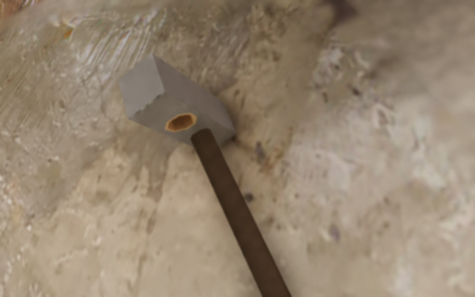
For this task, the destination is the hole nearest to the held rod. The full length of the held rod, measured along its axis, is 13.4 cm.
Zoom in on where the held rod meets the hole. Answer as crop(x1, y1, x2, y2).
crop(130, 90, 240, 200)
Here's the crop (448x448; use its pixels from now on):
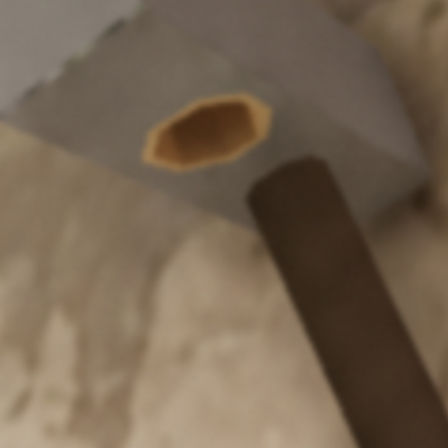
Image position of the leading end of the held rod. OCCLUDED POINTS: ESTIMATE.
(285, 179)
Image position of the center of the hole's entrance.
(207, 135)
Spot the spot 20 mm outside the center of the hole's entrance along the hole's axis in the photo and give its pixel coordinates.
(251, 260)
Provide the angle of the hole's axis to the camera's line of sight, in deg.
56
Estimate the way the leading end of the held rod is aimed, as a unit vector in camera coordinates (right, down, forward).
[-0.43, -0.85, 0.31]
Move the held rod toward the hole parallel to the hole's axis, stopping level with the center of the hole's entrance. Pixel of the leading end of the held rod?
(265, 125)
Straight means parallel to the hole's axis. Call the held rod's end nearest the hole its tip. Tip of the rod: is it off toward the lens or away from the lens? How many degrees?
Toward the lens, 8°
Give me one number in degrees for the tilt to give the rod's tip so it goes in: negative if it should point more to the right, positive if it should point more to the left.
-5°
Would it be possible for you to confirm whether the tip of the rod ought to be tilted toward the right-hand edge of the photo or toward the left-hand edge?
It ought to be tilted toward the right-hand edge.
